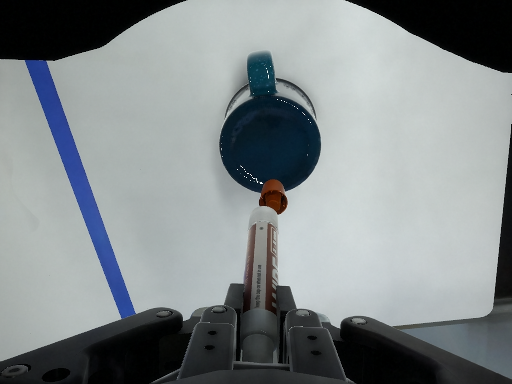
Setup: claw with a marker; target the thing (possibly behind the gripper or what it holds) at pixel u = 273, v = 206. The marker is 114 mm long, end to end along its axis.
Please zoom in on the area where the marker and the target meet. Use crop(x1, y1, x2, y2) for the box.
crop(200, 170, 300, 270)
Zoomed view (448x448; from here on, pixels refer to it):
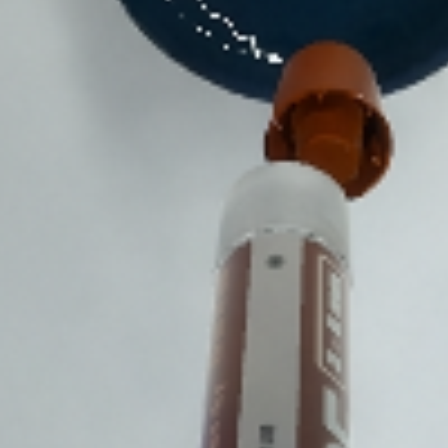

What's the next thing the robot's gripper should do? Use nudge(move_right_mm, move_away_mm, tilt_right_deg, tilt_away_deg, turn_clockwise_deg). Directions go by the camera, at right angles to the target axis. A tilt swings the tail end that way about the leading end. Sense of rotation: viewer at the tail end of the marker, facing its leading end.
nudge(5.8, -3.0, 0, -6, 0)

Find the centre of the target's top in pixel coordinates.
(328, 164)

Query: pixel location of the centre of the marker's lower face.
(285, 215)

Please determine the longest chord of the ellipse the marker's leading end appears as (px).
131 px

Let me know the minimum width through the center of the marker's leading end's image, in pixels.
108 px

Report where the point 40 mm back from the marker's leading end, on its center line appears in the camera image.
(277, 406)

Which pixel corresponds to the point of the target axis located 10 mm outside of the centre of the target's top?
(328, 196)

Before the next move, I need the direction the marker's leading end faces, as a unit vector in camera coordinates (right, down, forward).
[0.04, -0.49, 0.87]

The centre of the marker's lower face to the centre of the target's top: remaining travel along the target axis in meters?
0.0103 m

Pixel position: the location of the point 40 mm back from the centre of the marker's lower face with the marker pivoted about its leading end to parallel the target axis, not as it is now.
(278, 375)

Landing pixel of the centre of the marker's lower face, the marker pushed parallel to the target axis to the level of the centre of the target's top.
(286, 182)

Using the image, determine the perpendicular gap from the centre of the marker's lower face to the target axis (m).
0.0066 m
